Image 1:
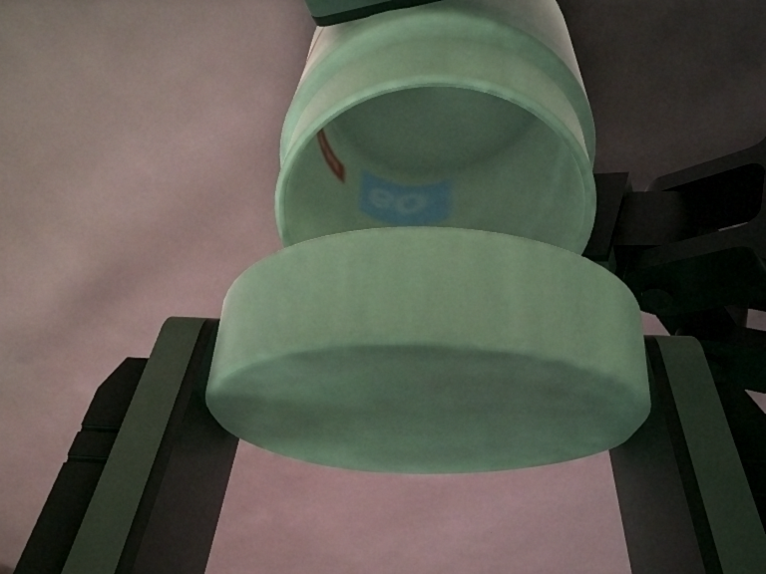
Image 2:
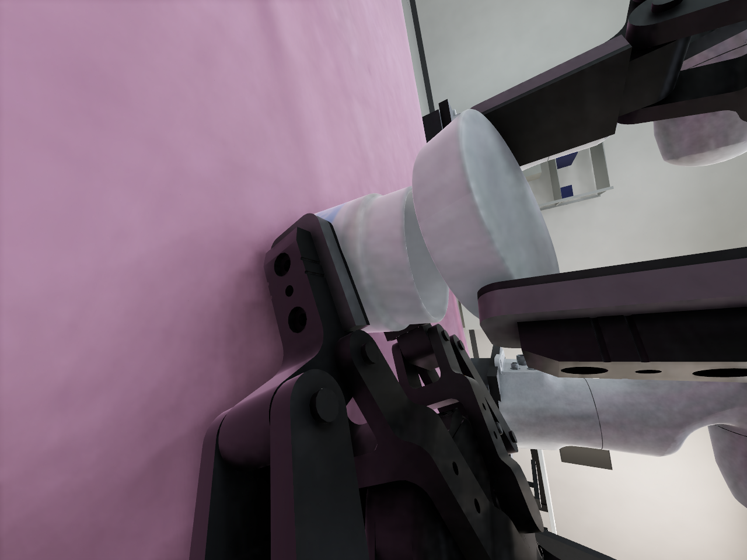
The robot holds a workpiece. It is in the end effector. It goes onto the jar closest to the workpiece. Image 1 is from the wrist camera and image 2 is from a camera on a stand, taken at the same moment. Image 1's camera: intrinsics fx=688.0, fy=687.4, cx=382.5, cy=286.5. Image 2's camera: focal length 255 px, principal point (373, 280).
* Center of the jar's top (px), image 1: (433, 226)
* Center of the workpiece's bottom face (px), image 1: (427, 330)
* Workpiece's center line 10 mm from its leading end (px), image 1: (426, 401)
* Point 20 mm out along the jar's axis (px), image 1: (430, 327)
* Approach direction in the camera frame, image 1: [0.07, -0.69, 0.72]
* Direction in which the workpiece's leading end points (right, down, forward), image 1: [0.05, -0.89, 0.46]
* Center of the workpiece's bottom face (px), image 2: (471, 231)
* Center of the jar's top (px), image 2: (430, 254)
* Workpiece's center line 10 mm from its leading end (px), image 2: (506, 215)
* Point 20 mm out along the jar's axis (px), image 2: (494, 240)
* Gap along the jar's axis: 14.6 mm
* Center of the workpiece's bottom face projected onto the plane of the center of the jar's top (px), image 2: (423, 242)
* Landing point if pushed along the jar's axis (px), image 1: (429, 259)
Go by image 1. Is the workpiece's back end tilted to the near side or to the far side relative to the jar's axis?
Far side
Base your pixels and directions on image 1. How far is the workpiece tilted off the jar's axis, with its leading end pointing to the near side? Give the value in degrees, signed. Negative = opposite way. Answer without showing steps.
19
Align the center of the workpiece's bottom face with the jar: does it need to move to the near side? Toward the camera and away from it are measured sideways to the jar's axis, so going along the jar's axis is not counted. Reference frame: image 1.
Yes
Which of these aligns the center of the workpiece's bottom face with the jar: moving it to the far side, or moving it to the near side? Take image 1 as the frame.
Near side
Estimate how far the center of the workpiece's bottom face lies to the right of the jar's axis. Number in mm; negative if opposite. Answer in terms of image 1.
-0.4
